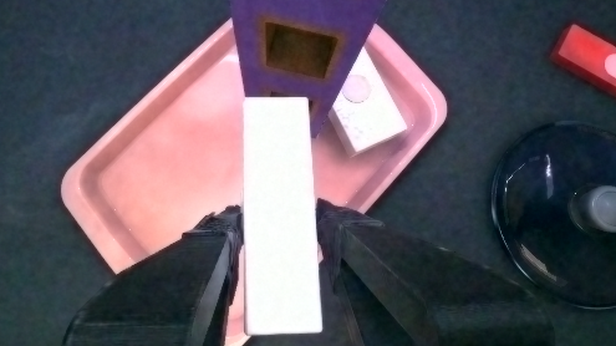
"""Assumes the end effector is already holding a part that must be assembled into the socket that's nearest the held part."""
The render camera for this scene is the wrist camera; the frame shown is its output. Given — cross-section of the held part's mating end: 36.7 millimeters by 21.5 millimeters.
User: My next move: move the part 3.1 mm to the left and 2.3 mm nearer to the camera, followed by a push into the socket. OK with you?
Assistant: No. That move goes the wrong way. Tilt the part's rear end 14.7 degrees to the left and 9.2 degrees further from the camera, pivoting on its leading end. Move the part 3.1 mm to the right and 2.3 mm nearer to the camera. Then push it straight in.

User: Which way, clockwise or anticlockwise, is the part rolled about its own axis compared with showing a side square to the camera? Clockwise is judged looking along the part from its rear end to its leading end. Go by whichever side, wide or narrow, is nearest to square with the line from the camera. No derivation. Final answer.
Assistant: clockwise

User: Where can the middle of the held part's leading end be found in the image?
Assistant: (273, 118)

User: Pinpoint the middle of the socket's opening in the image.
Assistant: (297, 53)

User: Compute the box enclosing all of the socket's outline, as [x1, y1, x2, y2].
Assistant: [265, 21, 338, 79]

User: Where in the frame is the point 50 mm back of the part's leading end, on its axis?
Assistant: (277, 260)

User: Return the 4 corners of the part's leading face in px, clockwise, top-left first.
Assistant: (242, 96), (308, 95), (298, 135), (244, 136)

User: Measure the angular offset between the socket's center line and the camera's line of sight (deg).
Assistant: 66.9 degrees

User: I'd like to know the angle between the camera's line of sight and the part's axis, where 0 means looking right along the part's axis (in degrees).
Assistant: 67.1 degrees

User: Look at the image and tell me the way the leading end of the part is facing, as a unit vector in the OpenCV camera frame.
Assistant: [-0.03, -0.94, 0.35]

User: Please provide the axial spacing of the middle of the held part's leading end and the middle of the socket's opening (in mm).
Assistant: 25.6 mm

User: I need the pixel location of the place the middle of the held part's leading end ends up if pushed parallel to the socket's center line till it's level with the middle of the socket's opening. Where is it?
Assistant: (289, 54)
